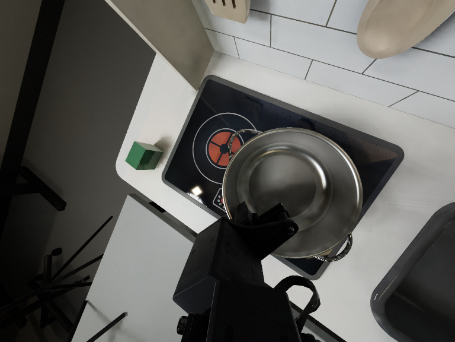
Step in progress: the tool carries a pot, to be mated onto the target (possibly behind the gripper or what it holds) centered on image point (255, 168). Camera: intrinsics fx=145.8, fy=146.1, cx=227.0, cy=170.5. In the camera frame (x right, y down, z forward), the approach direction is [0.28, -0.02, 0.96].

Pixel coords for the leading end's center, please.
[280, 186]
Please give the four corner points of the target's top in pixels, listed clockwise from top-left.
[207, 77], [400, 153], [313, 277], [163, 178]
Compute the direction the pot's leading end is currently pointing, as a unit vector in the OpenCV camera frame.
[0.28, 0.00, 0.96]
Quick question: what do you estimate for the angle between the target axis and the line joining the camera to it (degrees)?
5
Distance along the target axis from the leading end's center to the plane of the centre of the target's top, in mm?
Can't tell exactly from nearly end-on: about 7 to 29 mm. A side view would settle it.
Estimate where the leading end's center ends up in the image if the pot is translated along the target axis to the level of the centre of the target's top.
[279, 185]
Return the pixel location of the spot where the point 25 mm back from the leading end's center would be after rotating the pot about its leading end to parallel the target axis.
[281, 189]
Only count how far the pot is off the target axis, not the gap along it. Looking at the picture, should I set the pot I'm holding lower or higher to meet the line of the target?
higher
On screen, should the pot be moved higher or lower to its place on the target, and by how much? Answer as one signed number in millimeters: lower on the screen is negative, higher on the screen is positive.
+23.0 mm
